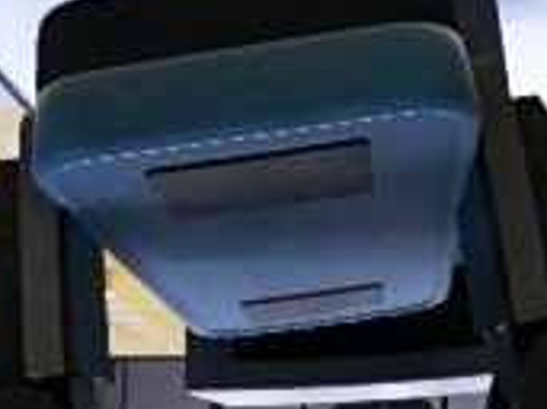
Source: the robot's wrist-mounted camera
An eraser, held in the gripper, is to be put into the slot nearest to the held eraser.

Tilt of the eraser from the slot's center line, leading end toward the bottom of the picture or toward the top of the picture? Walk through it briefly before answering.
Leading end at (317, 278)
50 mm back along its center line: (293, 211)
If it were straight, that would be at (269, 221)
The difference has a component of 8.3 px toward the top of the picture
At about 5.36 px/mm, that's 8.3 / 5.36 = 1.5 mm
Its back end leans asin(1.5 / 50) = 2° that way, so its leading end points toward the bottom of the picture
So: Down
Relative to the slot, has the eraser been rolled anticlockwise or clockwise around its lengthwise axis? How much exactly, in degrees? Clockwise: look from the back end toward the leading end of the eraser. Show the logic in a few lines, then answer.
Across its leading end, its midline runs from (218, 291) to (416, 263)
Matched to the slot, that would run from (218, 282) to (417, 272)
So it's rolled about 5° anticlockwise
So: Anticlockwise, 5°
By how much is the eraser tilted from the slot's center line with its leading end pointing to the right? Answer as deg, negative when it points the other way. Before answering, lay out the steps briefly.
Leading end at (317, 278)
50 mm back along its center line: (293, 211)
If it were straight, that would be at (269, 221)
The difference has a component of 23.8 px to the right
At about 5.56 px/mm, that's 23.8 / 5.56 = 4.3 mm
Its back end leans asin(4.3 / 50) = 5° that way, so its leading end points to the left
So: -5
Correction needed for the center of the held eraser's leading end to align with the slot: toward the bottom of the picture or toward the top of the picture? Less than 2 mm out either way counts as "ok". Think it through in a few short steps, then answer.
Leading end at (317, 278), slot at (355, 306)
Gap along the axis ≈ 2.8 mm
Pushed straight in, it lands at (319, 281)
Its miss has a component of 27.7 px toward the top of the picture
Scale that way ≈ 4.23 px/mm
Offset = 27.7 / 4.23 = 6.5 mm
So: Down
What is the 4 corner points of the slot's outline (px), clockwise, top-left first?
(233, 265), (476, 245), (484, 345), (233, 362)
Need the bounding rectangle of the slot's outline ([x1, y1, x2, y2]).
[233, 245, 484, 362]
